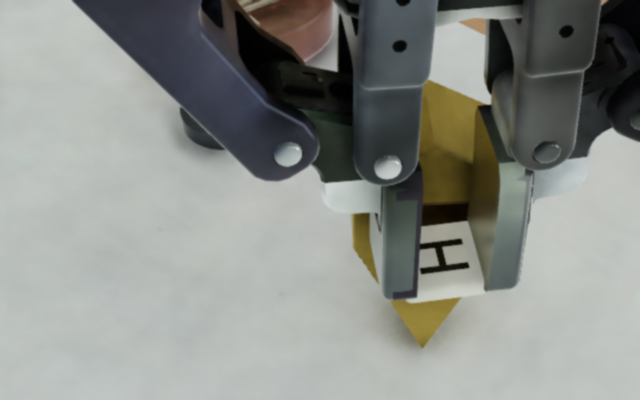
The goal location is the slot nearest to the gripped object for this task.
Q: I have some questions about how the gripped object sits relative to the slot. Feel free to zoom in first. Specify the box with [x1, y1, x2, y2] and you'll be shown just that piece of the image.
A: [330, 160, 510, 340]
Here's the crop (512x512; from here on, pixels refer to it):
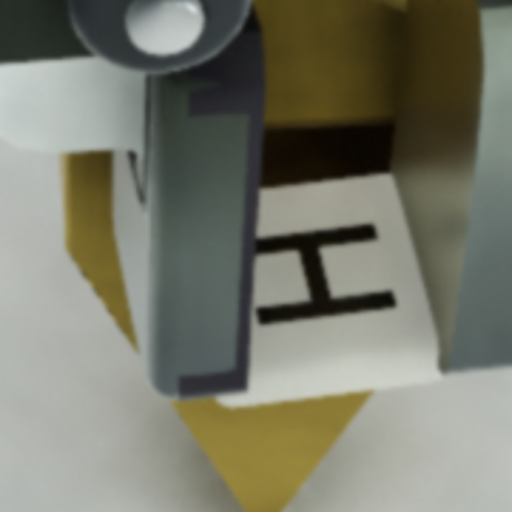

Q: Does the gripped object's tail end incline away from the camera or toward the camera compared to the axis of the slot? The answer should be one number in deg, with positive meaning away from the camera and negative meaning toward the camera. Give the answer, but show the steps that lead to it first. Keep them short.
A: Leading end at (289, 199)
10 mm back along its center line: (313, 292)
If it were straight, that would be at (303, 289)
The difference has a component of 5.6 px away from the camera
At about 8.31 px/mm, that's 5.6 / 8.31 = 0.7 mm
Its tail end leans asin(0.7 / 10) = 4° that way, so its leading end points toward the camera
Final answer: +4

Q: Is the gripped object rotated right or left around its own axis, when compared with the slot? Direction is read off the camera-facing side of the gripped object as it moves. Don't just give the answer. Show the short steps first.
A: Across its leading end, its midline runs from (176, 213) to (401, 184)
Matched to the slot, that would run from (176, 210) to (401, 187)
So it's rolled about 2° left
Final answer: left

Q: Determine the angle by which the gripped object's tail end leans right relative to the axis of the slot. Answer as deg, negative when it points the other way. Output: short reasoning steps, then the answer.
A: Leading end at (289, 199)
10 mm back along its center line: (313, 292)
If it were straight, that would be at (303, 289)
The difference has a component of 9.1 px right
At about 12.58 px/mm, that's 9.1 / 12.58 = 0.7 mm
Its tail end leans asin(0.7 / 10) = 4° that way, so its leading end points left
Final answer: +4

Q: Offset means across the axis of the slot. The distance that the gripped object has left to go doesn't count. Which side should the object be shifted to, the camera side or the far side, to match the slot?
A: The camera side, 3.4 mm.

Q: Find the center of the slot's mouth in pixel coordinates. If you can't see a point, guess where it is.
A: (287, 158)

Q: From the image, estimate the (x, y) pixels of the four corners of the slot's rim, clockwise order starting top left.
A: (159, 133), (418, 122), (412, 182), (158, 193)

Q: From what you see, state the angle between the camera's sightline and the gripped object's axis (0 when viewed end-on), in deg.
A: 51 degrees

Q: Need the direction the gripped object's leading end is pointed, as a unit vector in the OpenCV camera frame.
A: [-0.11, -0.73, 0.67]

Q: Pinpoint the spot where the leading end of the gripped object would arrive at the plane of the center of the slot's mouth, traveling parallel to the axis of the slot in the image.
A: (287, 186)
